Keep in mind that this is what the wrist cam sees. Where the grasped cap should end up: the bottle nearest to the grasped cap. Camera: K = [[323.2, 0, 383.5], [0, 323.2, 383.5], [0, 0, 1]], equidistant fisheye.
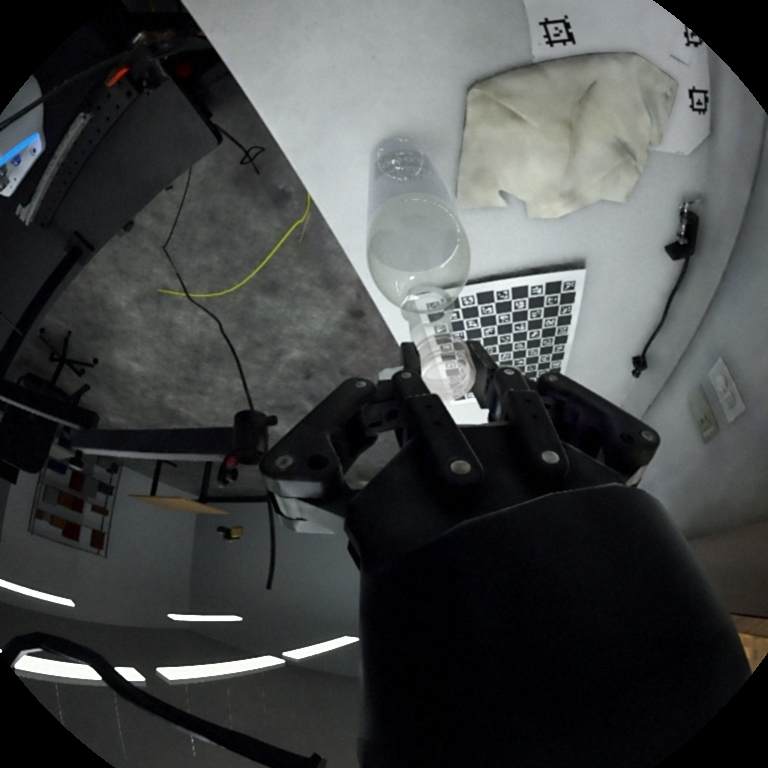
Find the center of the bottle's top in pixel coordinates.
(427, 310)
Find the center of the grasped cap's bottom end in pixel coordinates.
(440, 357)
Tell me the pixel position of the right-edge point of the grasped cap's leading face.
(468, 352)
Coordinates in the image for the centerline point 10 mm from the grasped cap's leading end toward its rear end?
(443, 369)
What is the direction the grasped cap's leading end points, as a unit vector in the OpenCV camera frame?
[-0.02, -0.67, 0.74]
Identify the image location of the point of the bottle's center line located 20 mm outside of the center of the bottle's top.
(431, 337)
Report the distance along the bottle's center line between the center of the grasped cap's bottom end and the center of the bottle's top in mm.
30 mm
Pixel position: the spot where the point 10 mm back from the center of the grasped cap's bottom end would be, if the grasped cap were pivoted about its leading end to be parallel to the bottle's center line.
(442, 372)
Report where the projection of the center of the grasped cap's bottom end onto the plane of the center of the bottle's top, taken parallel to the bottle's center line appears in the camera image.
(433, 317)
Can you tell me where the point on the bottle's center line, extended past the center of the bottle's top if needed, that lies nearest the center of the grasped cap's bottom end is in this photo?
(433, 351)
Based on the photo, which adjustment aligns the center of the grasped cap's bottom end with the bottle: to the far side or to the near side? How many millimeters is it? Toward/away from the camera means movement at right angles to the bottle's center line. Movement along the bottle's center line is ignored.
6 mm to the near side
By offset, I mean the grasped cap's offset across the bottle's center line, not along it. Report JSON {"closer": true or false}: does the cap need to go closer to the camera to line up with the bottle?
{"closer": true}
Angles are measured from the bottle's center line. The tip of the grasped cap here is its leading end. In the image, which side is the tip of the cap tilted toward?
Left
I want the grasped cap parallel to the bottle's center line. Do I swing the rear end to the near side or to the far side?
Far side
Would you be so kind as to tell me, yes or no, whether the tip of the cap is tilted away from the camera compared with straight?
Yes
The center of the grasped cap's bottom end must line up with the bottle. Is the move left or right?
Left
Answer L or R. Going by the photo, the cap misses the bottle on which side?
R
